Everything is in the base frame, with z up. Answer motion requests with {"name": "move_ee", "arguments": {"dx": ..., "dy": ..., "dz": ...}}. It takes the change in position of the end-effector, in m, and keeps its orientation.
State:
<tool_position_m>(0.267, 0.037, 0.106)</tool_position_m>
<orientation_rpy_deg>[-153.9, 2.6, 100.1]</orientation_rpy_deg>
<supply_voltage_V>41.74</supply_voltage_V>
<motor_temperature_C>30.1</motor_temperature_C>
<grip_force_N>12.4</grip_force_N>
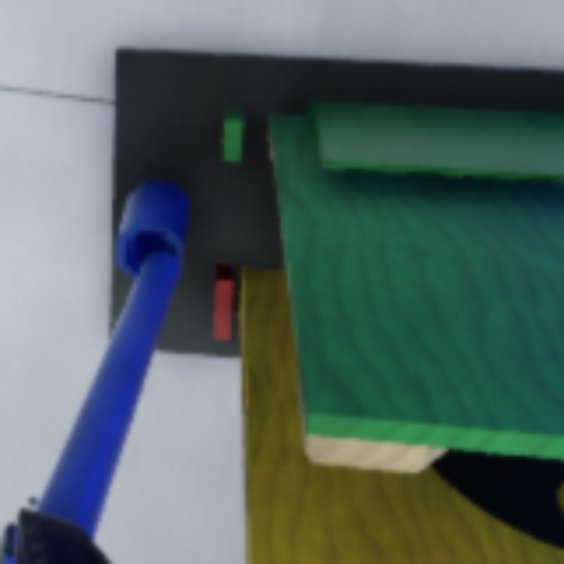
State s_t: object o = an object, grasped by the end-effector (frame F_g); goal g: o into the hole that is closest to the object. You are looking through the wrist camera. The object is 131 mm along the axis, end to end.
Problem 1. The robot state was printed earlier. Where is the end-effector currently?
(0.267, 0.037, 0.106)
